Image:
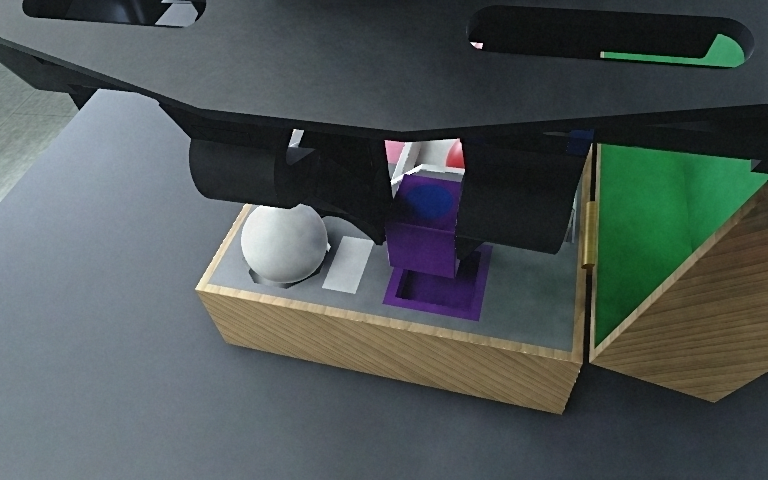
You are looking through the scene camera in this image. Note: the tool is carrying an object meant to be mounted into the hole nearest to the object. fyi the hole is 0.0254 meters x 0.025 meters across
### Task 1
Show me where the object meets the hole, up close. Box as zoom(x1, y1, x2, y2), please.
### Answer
zoom(280, 180, 470, 370)
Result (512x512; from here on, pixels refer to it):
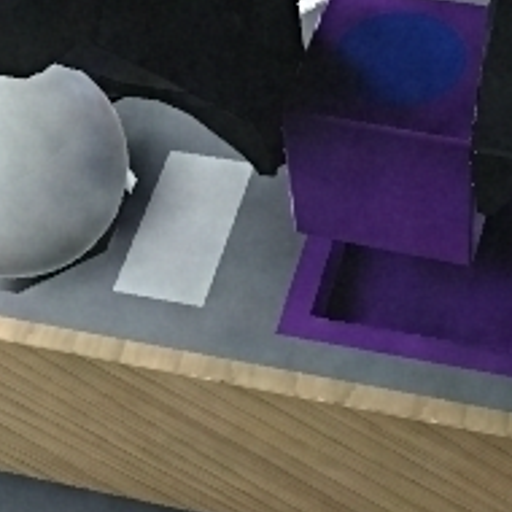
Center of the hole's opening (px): (428, 253)
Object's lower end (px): (404, 183)
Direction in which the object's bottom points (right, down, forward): [0.08, 0.65, 0.75]
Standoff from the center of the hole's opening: 9.6 mm
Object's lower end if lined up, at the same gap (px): (428, 206)
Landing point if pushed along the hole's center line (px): (405, 230)
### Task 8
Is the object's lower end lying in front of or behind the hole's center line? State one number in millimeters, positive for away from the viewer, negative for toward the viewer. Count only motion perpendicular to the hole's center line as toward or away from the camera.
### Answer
3.7
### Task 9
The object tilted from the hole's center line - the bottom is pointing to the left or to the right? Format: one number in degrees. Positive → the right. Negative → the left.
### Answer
0.4
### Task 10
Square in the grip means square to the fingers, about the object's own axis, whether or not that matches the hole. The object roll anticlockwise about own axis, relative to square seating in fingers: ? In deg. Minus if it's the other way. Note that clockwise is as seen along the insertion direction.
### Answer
-1.2
